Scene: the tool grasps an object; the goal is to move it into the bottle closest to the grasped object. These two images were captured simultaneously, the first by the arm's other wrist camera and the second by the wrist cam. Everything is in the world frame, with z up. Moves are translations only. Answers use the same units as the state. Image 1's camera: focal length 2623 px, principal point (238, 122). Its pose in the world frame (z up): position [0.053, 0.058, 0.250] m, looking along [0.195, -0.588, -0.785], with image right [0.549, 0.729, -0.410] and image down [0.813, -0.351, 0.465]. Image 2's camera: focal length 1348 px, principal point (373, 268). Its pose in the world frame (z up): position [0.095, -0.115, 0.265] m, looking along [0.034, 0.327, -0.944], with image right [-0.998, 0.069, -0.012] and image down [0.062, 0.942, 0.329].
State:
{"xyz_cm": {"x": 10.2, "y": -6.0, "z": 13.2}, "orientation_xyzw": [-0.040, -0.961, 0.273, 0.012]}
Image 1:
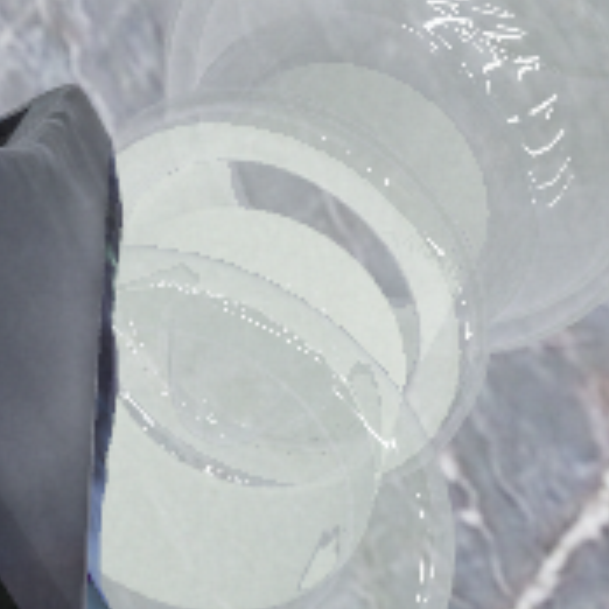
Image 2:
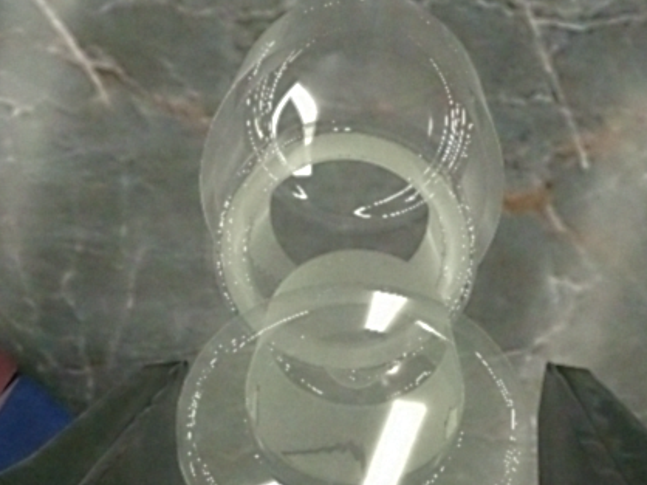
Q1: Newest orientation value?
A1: [-0.040, -0.961, 0.273, 0.012]

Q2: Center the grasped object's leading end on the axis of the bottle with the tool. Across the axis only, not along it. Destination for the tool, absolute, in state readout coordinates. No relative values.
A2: {"x": 10.3, "y": -6.6, "z": 13.2}
